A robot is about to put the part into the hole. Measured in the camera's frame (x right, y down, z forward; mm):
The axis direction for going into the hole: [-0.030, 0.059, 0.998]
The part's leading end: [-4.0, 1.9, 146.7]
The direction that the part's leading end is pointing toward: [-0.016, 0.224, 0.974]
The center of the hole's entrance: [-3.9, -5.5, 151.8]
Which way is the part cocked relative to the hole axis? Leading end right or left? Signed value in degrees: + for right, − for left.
0.8

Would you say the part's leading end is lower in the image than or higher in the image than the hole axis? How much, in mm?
Lower, 8 mm

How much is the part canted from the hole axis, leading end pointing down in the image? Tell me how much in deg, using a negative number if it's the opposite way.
9.5
